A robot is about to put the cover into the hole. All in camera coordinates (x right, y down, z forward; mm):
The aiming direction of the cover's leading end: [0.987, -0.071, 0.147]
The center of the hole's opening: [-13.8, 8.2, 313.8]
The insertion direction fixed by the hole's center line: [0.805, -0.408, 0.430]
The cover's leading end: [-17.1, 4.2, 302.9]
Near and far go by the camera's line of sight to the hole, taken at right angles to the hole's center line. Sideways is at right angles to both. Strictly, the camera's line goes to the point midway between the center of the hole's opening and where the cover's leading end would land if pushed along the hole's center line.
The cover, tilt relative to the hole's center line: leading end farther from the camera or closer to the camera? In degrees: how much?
Closer, 16.5 degrees

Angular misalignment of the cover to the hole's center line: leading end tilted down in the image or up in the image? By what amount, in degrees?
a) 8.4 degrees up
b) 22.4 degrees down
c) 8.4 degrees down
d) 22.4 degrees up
b

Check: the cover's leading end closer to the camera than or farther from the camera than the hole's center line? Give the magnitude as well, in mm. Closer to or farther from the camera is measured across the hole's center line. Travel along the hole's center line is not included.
Closer, 9.3 mm

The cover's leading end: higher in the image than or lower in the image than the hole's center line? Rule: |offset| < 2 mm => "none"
Higher
